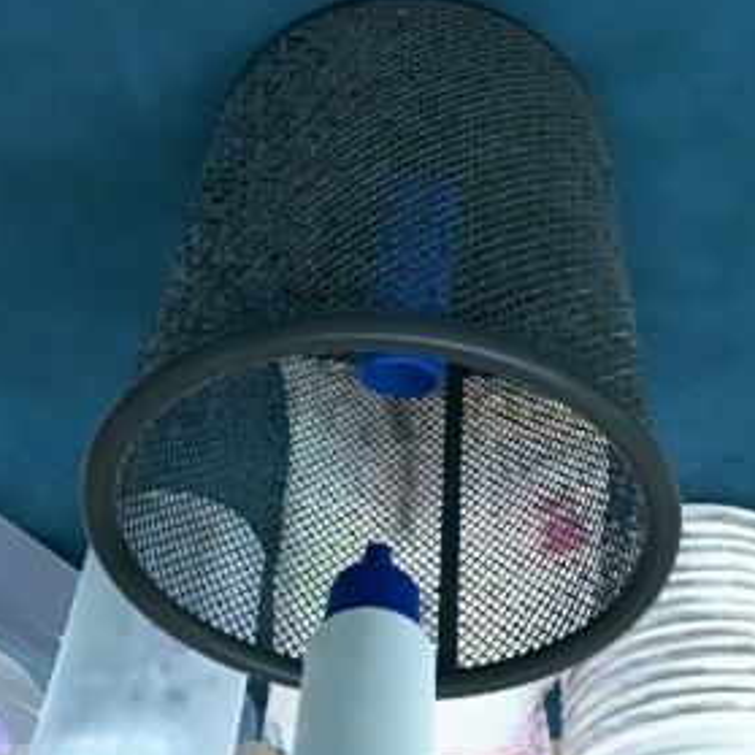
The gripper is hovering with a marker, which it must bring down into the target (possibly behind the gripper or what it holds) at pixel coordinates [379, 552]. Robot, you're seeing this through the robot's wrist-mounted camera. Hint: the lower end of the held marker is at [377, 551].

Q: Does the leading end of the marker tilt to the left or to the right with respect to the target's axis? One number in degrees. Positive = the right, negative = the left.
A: -1

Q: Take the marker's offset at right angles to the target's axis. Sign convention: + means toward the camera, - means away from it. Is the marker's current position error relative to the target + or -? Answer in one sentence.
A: The error is +.

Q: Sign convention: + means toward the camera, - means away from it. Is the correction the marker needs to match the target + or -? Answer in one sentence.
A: The correction is -.

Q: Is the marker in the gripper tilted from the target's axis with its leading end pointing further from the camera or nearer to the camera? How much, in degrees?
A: further, 17°

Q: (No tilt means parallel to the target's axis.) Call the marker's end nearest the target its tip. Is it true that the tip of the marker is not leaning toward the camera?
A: Yes

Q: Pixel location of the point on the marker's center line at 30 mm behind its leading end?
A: [367, 693]

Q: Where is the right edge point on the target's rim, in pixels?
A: [649, 575]

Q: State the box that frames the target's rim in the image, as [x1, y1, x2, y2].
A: [104, 354, 653, 695]

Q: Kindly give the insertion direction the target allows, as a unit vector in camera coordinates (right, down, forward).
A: [0.04, -0.72, 0.69]

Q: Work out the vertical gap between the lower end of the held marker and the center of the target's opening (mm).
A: 3.2 mm

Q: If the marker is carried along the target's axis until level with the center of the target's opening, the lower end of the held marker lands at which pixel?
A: [379, 534]

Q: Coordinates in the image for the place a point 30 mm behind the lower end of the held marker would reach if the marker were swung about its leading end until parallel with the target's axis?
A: [361, 737]
